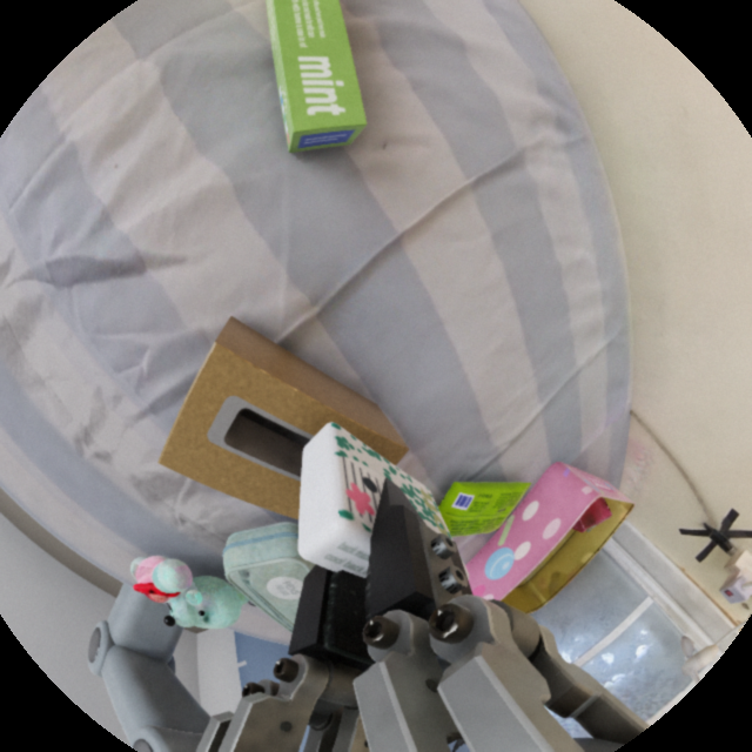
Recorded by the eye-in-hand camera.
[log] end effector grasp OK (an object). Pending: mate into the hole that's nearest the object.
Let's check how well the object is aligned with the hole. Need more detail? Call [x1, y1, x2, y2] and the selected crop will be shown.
[240, 320, 610, 690]
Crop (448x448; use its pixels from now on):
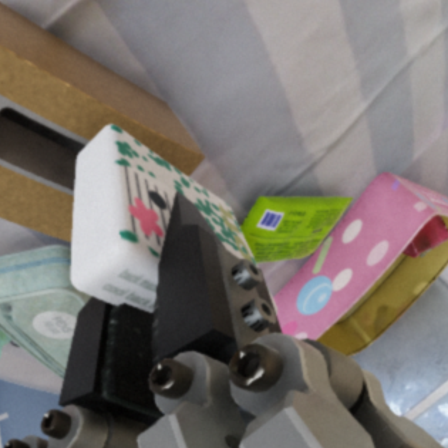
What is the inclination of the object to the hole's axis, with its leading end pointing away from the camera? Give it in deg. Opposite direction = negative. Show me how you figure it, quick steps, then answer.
Leading end at [158, 183]
10 mm back along its center line: [163, 202]
If it were straight, that would be at [168, 202]
The difference has a component of 1.5 px closer to the camera
At about 2.18 px/mm, that's 1.5 / 2.18 = 0.7 mm
Its tail end leans asin(0.7 / 10) = 4° that way, so its leading end points farther from the camera
Final answer: 4
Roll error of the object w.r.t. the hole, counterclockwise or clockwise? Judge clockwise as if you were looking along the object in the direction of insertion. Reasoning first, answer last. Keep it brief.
Across its leading end, its midline runs from [141, 198] to [176, 166]
Matched to the hole, that would run from [143, 199] to [174, 165]
So it's rolled about 6° clockwise
Final answer: Clockwise
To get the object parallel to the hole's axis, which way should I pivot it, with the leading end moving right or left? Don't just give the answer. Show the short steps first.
Leading end at [158, 183]
10 mm back along its center line: [163, 202]
If it were straight, that would be at [168, 202]
The difference has a component of 4.8 px left
At about 3.2 px/mm, that's 4.8 / 3.2 = 1.5 mm
Its tail end leans asin(1.5 / 10) = 9° that way, so its leading end points right
Final answer: Left
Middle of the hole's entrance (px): [62, 161]
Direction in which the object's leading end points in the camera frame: [-0.16, -0.35, 0.92]
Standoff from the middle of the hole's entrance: 21.5 mm
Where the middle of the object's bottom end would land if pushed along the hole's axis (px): [141, 147]
